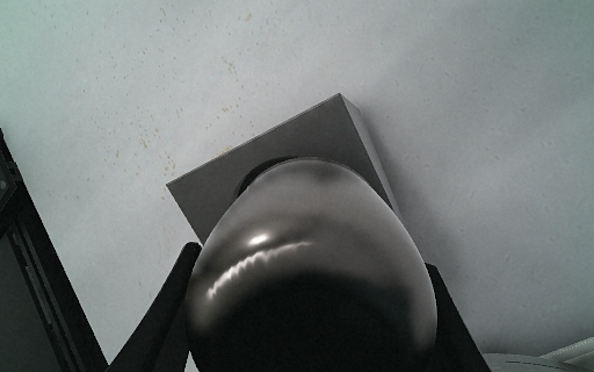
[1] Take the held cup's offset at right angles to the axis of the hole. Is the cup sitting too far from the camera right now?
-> No
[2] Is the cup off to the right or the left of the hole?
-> It's off to the right.
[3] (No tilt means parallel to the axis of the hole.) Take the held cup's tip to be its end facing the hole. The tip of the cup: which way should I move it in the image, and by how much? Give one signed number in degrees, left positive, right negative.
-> -6°
